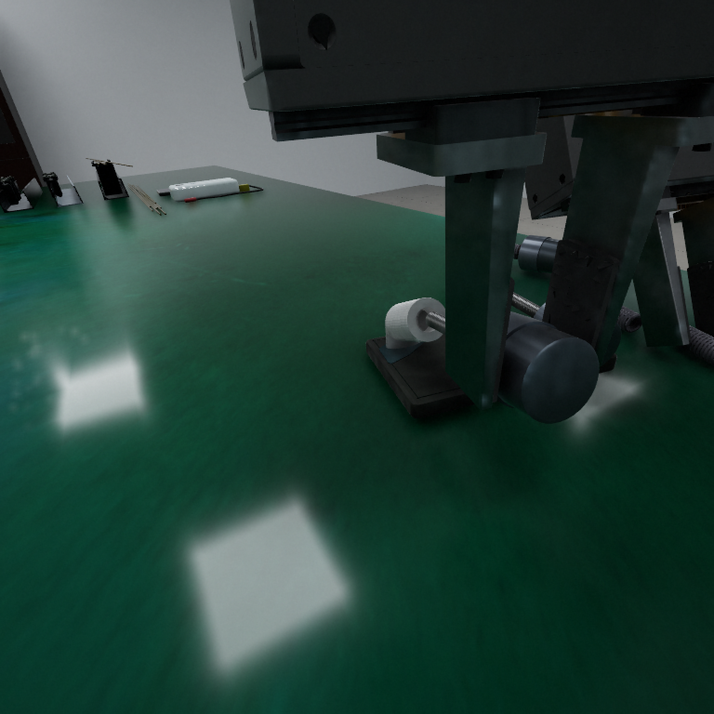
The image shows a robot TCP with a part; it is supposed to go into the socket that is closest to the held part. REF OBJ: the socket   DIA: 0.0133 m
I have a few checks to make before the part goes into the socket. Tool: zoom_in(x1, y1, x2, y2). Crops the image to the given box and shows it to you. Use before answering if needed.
zoom_in(360, 280, 460, 380)
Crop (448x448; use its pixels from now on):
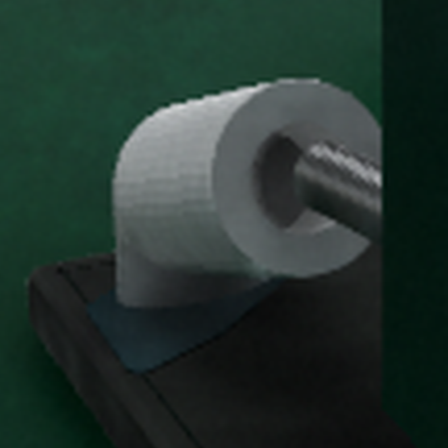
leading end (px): (324, 176)
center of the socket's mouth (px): (303, 178)
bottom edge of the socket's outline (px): (308, 235)
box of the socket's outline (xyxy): [250, 122, 355, 234]
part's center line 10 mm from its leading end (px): (364, 195)
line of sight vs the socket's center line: 23 degrees
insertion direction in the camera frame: [-0.24, -0.05, 0.97]
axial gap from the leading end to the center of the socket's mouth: 6 mm
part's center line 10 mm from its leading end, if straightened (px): (361, 172)
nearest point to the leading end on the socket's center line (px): (324, 176)
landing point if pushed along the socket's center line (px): (303, 178)
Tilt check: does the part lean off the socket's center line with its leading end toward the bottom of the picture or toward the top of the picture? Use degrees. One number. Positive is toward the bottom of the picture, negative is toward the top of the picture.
-15
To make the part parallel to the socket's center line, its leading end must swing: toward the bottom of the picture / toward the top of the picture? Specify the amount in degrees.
down, 15 degrees
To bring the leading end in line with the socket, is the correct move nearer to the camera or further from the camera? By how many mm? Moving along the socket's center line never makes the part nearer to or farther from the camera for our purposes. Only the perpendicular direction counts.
0 mm
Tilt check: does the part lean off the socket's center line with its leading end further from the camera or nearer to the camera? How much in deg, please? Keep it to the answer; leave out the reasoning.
nearer, 1 degree
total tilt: 15 degrees
